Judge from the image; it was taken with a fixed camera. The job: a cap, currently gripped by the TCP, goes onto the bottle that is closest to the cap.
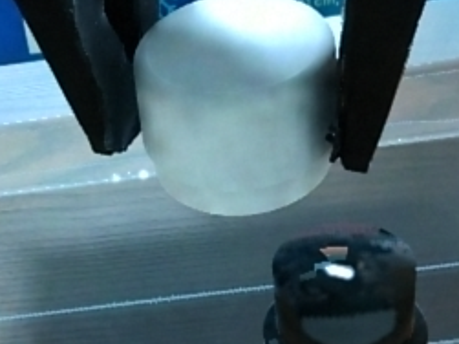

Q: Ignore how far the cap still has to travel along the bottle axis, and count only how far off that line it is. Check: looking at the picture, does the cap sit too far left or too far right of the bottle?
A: Too far left
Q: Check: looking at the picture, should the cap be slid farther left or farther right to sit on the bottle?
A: Farther right
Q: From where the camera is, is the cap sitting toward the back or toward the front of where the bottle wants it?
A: back
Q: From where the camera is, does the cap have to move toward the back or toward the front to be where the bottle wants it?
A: front
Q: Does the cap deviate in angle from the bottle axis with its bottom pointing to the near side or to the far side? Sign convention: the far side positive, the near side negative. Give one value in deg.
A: 8
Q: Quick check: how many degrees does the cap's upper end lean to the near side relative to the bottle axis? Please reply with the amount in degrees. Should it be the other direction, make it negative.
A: 8
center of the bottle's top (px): (342,263)
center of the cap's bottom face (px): (242,153)
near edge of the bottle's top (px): (348,312)
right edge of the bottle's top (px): (416,260)
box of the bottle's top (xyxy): [272, 221, 417, 311]
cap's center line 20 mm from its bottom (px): (231,48)
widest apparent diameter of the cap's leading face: 180 px
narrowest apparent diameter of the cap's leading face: 116 px
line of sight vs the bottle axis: 50°
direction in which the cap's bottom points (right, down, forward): [0.17, 0.69, 0.70]
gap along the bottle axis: 22 mm
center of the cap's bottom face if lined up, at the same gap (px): (341,155)
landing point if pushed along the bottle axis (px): (252,258)
